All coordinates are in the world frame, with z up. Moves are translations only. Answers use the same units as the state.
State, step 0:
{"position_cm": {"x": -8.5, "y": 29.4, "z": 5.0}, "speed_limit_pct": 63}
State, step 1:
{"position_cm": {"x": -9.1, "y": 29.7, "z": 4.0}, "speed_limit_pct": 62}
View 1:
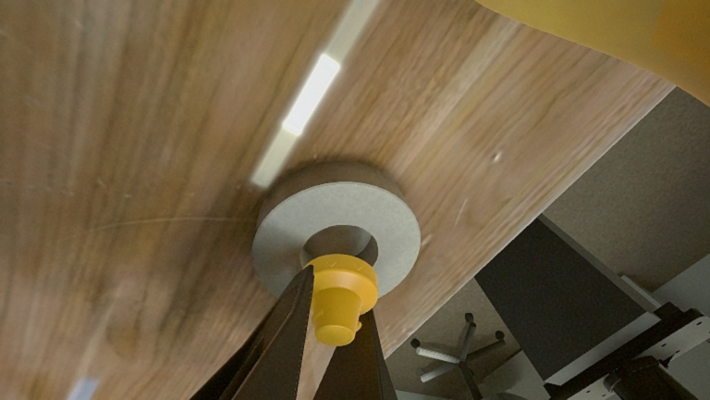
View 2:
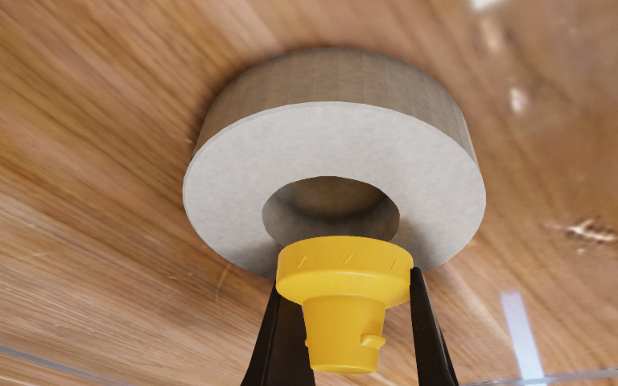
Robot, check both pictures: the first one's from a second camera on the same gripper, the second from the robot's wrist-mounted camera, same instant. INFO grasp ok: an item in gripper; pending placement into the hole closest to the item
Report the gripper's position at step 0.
{"x": -8.5, "y": 29.4, "z": 5.0}

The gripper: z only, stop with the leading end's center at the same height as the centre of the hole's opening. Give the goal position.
{"x": -9.1, "y": 29.7, "z": 2.9}
